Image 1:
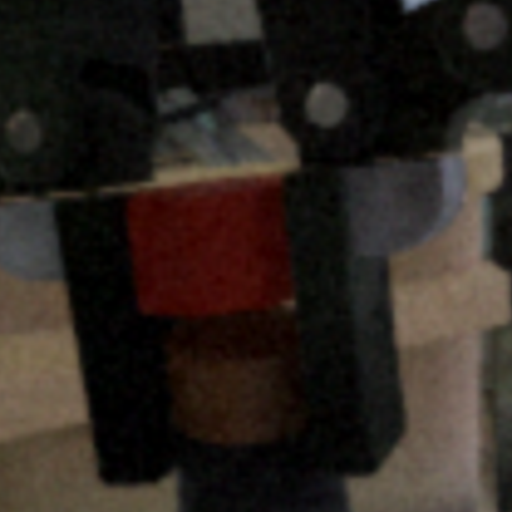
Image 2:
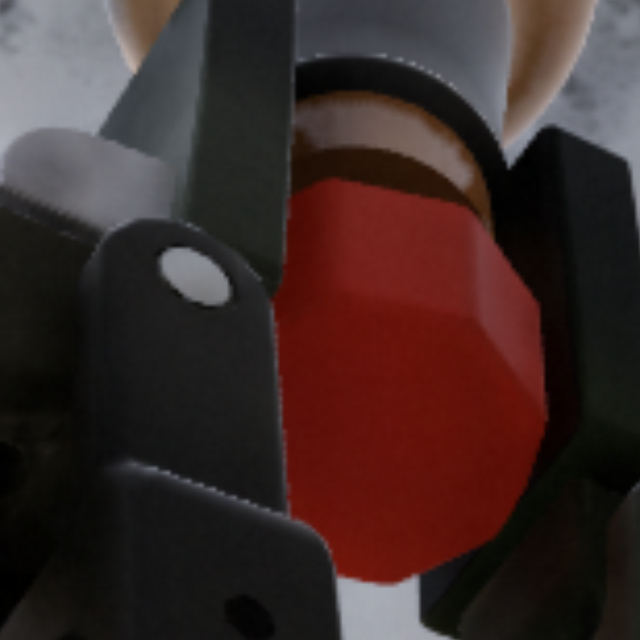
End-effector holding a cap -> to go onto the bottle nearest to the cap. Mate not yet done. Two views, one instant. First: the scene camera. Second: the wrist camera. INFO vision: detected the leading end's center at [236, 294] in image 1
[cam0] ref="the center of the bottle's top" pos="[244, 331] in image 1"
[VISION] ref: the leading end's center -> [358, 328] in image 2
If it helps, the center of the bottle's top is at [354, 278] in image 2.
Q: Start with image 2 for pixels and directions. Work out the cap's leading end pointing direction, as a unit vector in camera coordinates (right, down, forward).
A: [0.05, -0.45, 0.89]
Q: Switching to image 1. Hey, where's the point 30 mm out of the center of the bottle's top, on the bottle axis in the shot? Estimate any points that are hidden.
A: [216, 95]
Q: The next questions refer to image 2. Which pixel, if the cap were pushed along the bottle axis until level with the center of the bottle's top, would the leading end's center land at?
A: [357, 301]
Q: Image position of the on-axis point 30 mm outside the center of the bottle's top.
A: [360, 488]
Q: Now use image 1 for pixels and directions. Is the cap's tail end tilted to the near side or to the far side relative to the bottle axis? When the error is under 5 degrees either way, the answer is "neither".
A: far side
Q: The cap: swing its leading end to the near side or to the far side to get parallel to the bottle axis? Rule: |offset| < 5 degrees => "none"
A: far side
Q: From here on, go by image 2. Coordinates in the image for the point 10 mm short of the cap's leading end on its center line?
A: [361, 414]
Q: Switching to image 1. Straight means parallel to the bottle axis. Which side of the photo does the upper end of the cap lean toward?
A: The left.
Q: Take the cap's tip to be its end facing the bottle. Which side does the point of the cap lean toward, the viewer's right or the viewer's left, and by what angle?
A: The viewer's right, 1.8°
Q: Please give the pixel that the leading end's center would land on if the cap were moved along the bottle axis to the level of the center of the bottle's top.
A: [240, 326]
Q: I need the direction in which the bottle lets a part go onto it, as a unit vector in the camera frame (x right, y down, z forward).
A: [0.04, 0.92, 0.38]
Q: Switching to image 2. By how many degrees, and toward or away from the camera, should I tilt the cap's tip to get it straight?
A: 8.5 degrees, away from the camera.
